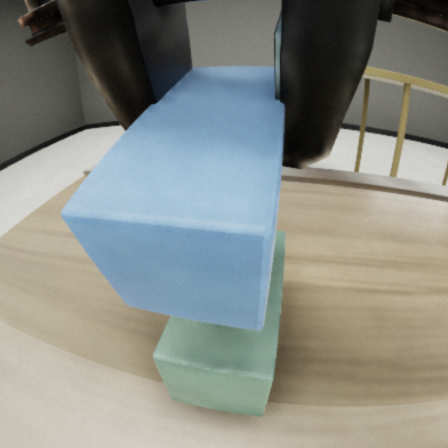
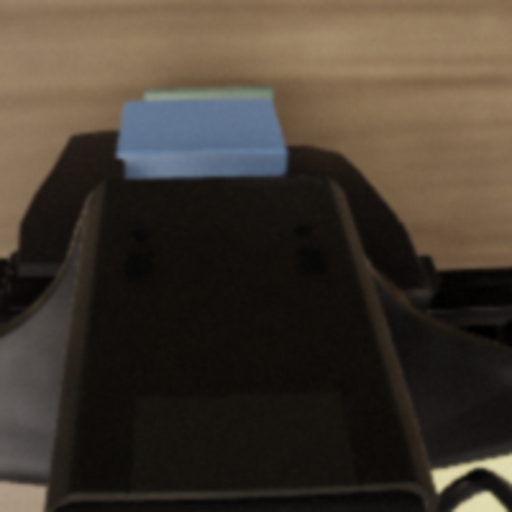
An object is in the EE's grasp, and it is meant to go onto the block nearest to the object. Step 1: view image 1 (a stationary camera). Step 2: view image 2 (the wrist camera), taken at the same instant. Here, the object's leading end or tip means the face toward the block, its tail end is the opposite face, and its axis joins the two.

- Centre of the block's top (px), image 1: [234, 280]
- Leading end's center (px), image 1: [222, 208]
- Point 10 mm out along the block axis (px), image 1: [234, 253]
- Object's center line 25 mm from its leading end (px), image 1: [211, 119]
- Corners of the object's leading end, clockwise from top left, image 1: [200, 144], [283, 148], [262, 332], [125, 307]
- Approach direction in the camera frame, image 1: [0.03, 0.83, 0.56]
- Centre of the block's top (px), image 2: [211, 225]
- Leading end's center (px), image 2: [198, 243]
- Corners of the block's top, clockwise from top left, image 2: [141, 89], [274, 86], [278, 355], [150, 358]
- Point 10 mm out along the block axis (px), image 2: [212, 232]
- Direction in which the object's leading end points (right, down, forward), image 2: [0.01, -0.40, 0.92]
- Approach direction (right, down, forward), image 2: [0.02, -0.12, 0.99]
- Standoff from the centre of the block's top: 23.8 mm
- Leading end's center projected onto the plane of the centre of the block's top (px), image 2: [197, 224]
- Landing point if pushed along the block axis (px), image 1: [224, 278]

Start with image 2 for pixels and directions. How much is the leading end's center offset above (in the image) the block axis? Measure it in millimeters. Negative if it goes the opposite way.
0.2

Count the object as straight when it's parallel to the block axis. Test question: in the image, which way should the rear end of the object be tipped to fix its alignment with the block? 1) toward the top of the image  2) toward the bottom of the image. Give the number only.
1

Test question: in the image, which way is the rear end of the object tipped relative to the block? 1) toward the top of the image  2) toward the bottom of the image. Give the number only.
2

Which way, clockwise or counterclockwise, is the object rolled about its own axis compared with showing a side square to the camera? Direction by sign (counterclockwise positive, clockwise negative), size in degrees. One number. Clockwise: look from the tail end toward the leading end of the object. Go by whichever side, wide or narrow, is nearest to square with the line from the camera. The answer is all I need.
-3

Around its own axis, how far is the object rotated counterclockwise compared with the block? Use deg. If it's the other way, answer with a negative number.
-1

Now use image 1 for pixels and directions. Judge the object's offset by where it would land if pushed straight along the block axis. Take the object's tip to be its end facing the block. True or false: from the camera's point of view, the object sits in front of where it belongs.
False

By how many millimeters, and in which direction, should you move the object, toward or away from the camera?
0.9 mm toward the camera
